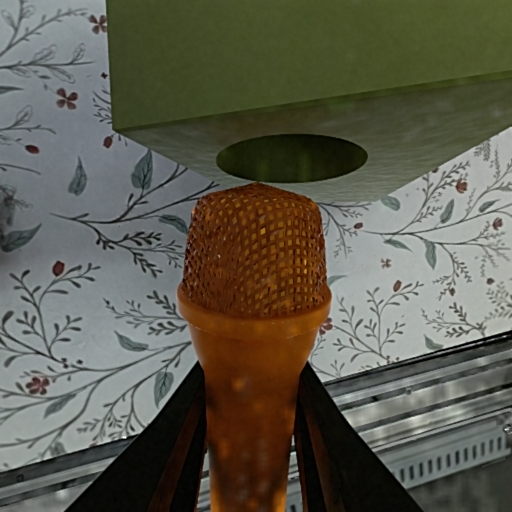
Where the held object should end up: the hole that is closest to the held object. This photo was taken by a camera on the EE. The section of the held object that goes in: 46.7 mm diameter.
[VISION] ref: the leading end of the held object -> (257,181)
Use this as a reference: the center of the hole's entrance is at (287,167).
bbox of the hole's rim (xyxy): [215, 133, 367, 183]
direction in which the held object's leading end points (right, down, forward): [0.03, -0.97, -0.22]
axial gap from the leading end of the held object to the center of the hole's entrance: 8 mm
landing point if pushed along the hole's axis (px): (258,154)

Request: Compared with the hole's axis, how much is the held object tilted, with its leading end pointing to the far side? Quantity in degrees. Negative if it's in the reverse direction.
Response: -6

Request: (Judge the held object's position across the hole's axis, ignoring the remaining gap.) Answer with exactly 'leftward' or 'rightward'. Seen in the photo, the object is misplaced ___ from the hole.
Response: leftward

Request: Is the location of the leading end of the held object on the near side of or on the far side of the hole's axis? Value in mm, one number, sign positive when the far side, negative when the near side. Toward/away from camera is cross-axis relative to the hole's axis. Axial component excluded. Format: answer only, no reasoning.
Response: -12

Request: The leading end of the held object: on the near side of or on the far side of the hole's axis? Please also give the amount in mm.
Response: 12 mm to the near side

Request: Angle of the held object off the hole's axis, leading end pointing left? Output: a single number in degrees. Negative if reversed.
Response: -1
